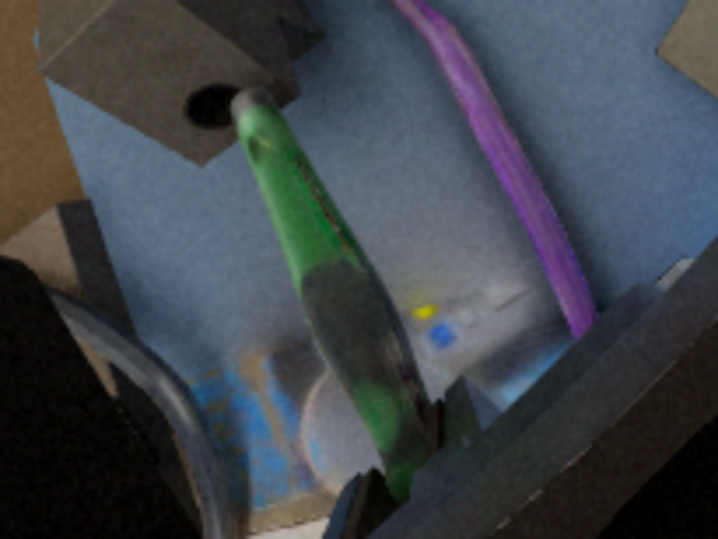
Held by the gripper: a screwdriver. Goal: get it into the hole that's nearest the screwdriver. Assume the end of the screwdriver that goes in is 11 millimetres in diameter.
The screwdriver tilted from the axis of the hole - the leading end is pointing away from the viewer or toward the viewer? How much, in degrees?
Away, 3 degrees
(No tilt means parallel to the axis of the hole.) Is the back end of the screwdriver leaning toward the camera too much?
Yes
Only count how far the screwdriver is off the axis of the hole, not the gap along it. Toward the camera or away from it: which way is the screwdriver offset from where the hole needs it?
Toward
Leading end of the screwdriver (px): (249, 101)
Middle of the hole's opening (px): (215, 107)
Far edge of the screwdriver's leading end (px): (252, 116)
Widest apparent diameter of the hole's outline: 57 px
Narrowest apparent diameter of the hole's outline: 40 px
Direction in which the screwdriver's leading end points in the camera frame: [-0.34, -0.78, 0.52]
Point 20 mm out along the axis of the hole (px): (228, 174)
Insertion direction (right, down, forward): [-0.20, -0.85, 0.49]
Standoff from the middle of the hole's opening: 2.5 mm
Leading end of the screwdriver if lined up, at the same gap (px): (217, 114)
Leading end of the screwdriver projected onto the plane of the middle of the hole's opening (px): (247, 93)
